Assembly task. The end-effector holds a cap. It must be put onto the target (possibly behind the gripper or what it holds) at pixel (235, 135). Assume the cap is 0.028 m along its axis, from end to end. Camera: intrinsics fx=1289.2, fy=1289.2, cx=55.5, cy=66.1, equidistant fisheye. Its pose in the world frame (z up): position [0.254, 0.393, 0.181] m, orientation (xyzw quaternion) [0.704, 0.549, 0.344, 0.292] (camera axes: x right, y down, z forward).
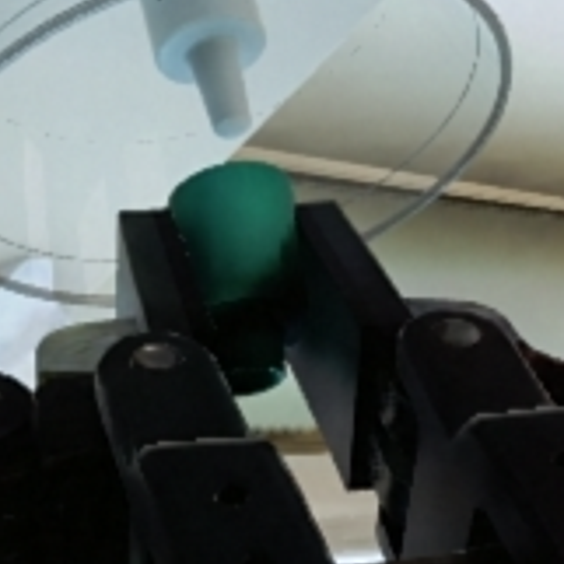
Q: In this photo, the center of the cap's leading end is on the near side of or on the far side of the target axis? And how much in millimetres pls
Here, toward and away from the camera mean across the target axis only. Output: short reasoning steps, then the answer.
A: Leading end at [228, 193], target at [235, 135]
Gap along the axis ≈ 14.7 mm
Pushed straight on, it lands at [203, 105]
Its miss has a component of 37.8 px to the near side
Scale that way ≈ 3.72 px/mm
Offset = 37.8 / 3.72 = 10.2 mm
=> 10.2 mm to the near side
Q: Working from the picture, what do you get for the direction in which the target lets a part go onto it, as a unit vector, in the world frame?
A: [0.00, 0.00, -1.00]
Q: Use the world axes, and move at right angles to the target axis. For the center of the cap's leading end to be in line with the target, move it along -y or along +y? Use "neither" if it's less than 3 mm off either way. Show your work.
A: Move right ≈ 3.2 mm, along [-0.10, 1.00, 0.00]
Move to the far side ≈ 10.1 mm, along [1.00, 0.10, 0.00]
y: 3.2 × 1.0 + 10.1 × 0.1 = 4.2 mm
=> +y
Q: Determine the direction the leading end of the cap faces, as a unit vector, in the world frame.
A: [0.02, 0.15, -0.99]
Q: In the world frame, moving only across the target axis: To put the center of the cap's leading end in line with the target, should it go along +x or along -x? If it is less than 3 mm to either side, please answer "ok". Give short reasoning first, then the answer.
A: Move right ≈ 3.2 mm, along [-0.10, 1.00, 0.00]
Move to the far side ≈ 10.1 mm, along [1.00, 0.10, 0.00]
x: 3.2 × -0.1 + 10.1 × 1.0 = 9.8 mm
=> +x
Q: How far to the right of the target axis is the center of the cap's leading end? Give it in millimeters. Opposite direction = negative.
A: -3.2
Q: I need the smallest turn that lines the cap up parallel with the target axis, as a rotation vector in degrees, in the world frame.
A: [-9, 1, 0]
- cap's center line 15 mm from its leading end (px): [238, 292]
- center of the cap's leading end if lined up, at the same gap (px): [260, 220]
